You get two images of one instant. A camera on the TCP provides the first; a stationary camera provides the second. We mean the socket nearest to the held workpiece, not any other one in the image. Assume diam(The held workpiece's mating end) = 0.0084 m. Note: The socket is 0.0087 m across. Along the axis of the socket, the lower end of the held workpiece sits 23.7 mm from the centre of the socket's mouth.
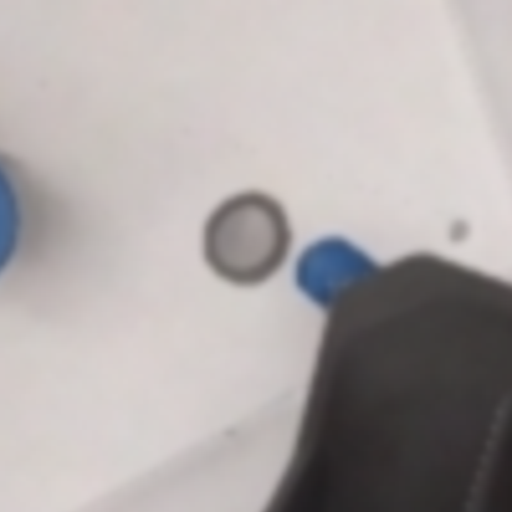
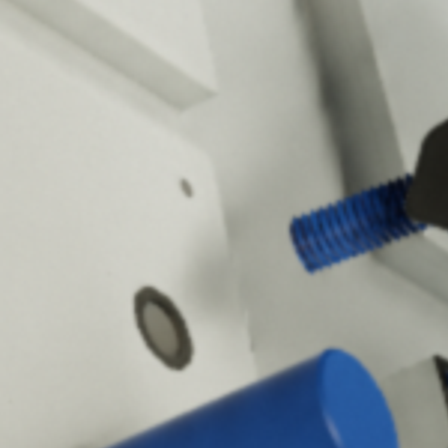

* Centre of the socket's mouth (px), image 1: (247, 238)
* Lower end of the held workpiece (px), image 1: (325, 266)
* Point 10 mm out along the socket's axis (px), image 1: (272, 255)
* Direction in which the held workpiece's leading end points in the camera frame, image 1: [-0.51, -0.42, 0.75]
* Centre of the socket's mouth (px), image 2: (163, 328)
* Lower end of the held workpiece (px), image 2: (301, 246)
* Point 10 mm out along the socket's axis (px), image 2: (224, 301)
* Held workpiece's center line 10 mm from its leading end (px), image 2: (368, 220)
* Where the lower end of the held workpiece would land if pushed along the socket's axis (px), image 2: (157, 311)
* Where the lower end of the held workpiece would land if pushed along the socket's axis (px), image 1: (260, 225)
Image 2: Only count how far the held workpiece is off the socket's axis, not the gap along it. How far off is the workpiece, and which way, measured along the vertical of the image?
2.5 mm toward the top
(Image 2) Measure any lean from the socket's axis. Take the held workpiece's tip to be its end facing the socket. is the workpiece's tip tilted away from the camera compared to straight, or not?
no
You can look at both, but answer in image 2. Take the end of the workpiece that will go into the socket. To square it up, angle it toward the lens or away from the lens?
Away from the lens
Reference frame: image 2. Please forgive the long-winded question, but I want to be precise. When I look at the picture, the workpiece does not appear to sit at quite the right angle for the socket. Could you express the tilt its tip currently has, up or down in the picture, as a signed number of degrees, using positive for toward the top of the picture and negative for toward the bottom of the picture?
+3°
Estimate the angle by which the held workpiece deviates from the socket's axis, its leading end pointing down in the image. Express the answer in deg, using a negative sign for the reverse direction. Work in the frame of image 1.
-8
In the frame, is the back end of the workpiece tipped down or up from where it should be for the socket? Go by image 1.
down
